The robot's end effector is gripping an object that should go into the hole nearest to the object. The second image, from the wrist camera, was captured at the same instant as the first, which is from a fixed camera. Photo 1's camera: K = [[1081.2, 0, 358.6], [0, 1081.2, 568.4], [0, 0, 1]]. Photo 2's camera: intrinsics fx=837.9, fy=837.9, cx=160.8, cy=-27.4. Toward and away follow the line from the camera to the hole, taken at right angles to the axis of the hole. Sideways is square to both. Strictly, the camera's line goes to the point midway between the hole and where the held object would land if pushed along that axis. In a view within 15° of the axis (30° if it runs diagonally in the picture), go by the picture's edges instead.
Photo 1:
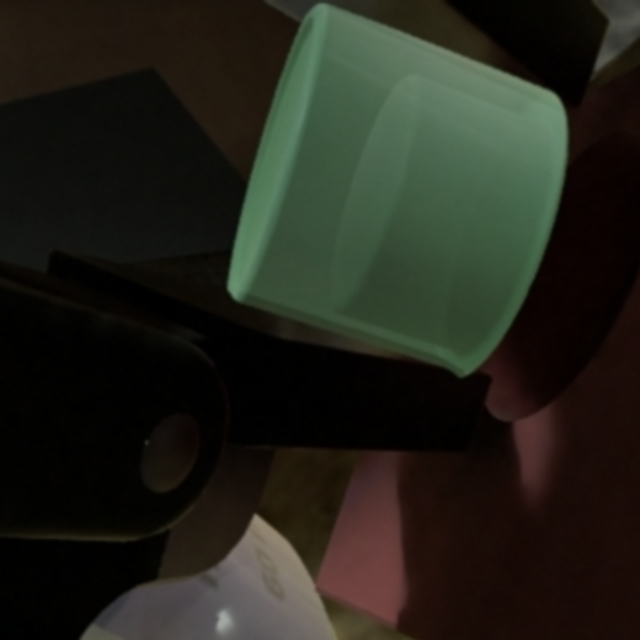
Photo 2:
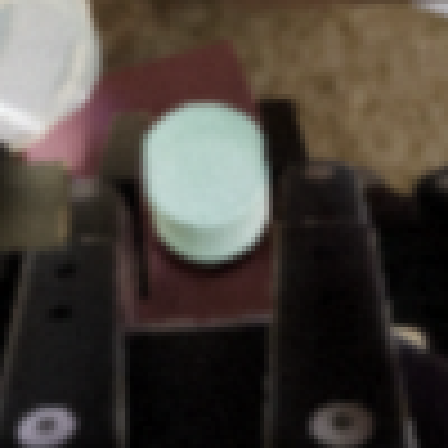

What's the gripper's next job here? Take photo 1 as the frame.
Tilt the object's back end 5° toward the top of the picture and 3° to the near side, pivoting on its leading end. Move the object 1 mm toward the bottom of the picture. Then push it straight in.
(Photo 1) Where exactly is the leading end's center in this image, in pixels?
(498, 241)
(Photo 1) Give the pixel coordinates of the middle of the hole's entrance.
(558, 278)
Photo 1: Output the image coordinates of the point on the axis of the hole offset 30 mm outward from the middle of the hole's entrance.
(240, 129)
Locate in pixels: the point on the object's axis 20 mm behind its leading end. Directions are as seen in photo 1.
(274, 162)
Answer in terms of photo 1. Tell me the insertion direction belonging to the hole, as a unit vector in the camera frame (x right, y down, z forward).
[0.89, 0.30, 0.34]
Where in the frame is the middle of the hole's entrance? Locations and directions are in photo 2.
(205, 212)
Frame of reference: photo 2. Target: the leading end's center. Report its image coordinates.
(209, 202)
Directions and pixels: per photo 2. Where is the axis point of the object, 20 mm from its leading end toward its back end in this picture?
(203, 162)
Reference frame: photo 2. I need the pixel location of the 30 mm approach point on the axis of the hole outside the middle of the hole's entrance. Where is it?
(210, 159)
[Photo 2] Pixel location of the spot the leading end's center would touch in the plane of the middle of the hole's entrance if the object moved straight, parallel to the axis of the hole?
(208, 213)
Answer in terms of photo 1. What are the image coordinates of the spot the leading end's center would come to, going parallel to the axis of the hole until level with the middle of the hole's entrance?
(563, 271)
